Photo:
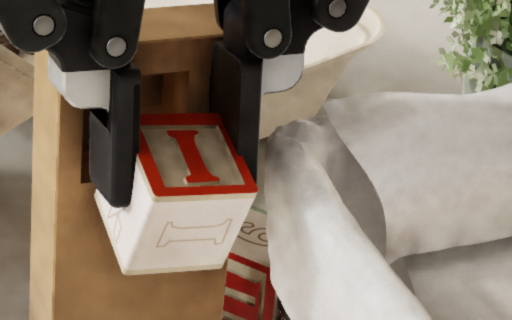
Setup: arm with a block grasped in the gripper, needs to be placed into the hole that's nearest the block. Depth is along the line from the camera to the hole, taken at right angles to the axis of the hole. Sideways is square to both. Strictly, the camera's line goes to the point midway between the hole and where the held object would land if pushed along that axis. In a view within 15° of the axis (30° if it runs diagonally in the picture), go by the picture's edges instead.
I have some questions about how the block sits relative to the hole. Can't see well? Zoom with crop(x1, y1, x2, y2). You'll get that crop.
crop(0, 20, 250, 270)
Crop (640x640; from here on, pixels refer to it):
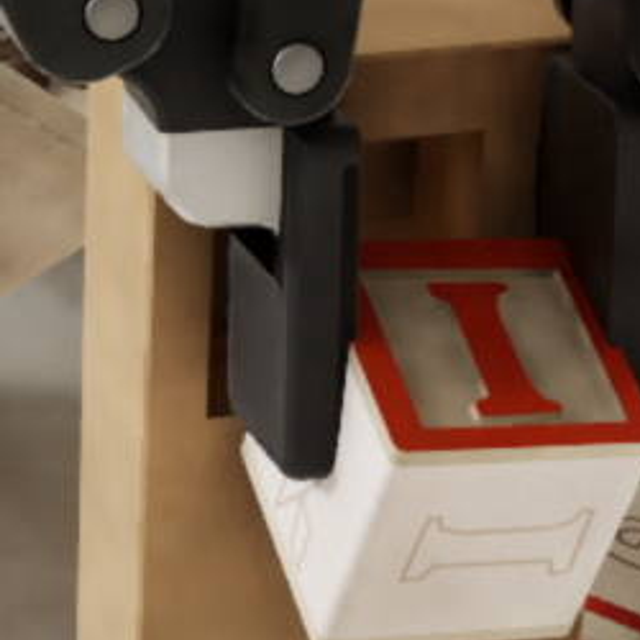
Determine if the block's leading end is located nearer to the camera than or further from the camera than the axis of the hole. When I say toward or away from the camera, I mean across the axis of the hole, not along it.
Further
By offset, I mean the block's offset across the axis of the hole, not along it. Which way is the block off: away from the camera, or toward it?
away
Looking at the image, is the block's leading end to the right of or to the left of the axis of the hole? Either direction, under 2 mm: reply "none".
none
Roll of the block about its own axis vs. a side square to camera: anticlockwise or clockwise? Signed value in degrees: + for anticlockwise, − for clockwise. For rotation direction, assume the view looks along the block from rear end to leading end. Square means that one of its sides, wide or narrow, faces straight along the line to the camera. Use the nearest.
-31
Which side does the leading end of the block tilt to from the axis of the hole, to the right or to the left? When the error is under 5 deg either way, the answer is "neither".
Right
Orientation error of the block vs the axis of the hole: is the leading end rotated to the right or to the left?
Right
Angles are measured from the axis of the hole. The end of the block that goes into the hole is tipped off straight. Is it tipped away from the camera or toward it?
toward
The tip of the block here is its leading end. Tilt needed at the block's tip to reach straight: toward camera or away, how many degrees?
Away, 14°
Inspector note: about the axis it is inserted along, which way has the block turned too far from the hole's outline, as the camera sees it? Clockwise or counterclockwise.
clockwise
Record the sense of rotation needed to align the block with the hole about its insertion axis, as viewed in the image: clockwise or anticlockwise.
anticlockwise
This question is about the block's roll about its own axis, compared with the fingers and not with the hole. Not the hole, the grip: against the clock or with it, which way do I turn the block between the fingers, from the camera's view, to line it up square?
against
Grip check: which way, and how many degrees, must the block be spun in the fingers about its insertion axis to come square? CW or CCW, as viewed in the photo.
CCW 7°
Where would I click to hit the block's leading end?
x=401, y=342
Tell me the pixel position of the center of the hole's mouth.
x=345, y=274
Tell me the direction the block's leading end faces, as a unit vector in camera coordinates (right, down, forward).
[-0.34, -0.71, 0.61]
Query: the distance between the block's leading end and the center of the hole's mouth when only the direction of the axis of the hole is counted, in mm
7
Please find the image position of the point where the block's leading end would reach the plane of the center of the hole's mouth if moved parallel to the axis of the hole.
x=379, y=314
